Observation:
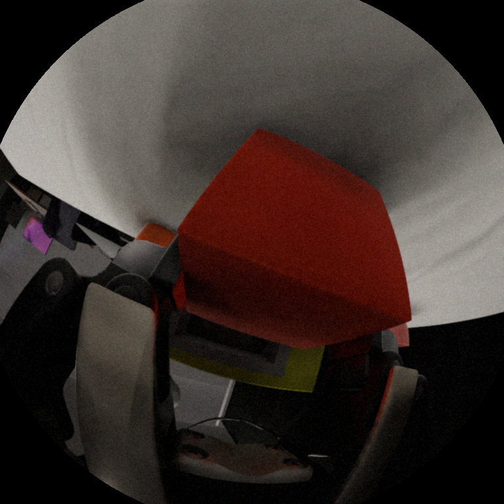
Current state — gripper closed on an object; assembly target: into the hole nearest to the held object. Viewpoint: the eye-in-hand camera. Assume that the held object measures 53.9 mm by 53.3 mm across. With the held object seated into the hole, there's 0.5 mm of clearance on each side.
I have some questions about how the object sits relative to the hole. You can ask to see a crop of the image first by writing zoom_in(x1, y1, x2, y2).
zoom_in(120, 150, 410, 440)
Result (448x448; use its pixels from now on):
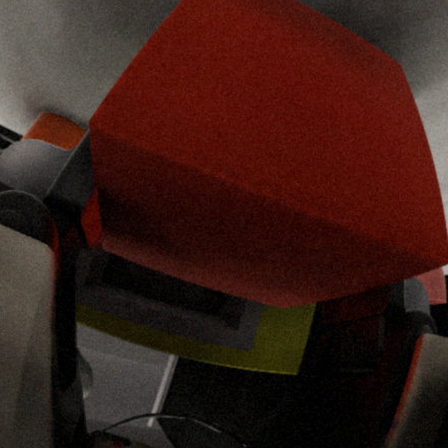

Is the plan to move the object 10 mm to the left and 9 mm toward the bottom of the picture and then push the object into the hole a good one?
Not yet. Tilt the object's tail end 7° to the left and 10° toward the bottom of the picture, pivoting on its leading end. Then make that move, and push it straight in.

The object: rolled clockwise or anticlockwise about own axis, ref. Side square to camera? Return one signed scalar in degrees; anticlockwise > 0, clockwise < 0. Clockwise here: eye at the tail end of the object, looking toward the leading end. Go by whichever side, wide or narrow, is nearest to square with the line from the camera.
+22

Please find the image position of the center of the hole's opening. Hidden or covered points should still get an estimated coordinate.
(183, 237)

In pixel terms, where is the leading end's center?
(220, 201)

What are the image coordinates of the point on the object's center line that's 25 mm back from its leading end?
(255, 160)

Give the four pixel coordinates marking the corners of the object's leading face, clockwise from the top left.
(167, 108), (301, 164), (283, 308), (102, 249)

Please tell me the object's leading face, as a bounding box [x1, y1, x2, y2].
[102, 108, 301, 308]

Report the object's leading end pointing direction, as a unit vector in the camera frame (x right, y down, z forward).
[-0.28, 0.51, 0.81]

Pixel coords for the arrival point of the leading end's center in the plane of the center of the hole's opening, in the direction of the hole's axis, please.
(211, 211)

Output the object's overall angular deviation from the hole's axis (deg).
12
